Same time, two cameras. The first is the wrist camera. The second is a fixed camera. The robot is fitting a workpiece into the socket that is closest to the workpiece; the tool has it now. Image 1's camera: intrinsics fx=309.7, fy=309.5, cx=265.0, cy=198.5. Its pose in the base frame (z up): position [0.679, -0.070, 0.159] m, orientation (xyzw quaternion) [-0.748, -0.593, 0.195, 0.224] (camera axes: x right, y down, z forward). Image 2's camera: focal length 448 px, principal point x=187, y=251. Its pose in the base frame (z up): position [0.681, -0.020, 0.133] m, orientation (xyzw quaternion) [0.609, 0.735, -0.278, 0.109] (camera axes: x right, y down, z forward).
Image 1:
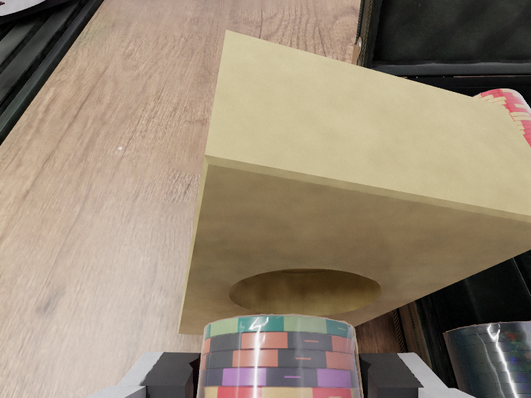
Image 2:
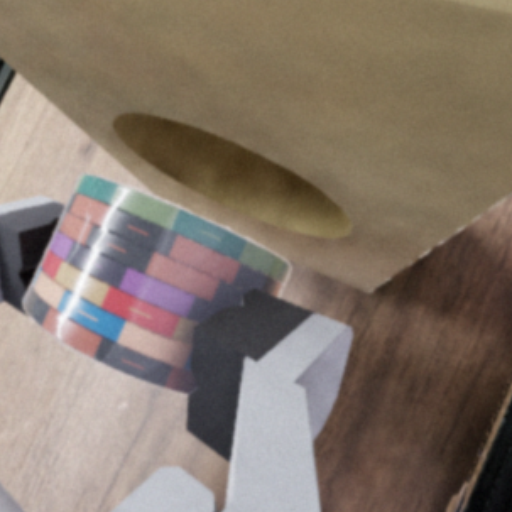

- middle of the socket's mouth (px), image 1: x=303, y=297
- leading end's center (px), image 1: x=278, y=328
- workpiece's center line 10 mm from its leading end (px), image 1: x=279, y=369
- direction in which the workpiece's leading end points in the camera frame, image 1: [0.01, -0.85, 0.53]
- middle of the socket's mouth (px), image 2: x=229, y=183
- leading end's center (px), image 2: x=187, y=219
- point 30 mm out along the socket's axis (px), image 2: x=152, y=347
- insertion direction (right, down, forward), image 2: [0.42, -0.90, 0.05]
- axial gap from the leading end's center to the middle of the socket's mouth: 7.6 mm
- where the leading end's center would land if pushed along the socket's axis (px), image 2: x=205, y=181
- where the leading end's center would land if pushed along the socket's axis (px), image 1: x=278, y=300
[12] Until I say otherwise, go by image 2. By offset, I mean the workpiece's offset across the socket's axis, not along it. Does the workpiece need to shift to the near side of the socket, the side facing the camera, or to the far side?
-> near
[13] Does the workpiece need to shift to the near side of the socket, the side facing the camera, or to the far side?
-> near
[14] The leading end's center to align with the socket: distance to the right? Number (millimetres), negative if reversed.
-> +3.8
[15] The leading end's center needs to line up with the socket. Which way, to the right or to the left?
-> right
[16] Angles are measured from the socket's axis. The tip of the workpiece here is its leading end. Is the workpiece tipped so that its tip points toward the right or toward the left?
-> Its tip points toward the left.
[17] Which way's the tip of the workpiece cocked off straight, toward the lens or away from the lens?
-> Toward
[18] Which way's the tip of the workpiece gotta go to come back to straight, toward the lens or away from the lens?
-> Away
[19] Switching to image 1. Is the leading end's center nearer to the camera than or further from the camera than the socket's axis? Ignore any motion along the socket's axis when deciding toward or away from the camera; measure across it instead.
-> further
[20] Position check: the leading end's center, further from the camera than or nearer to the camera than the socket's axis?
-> further
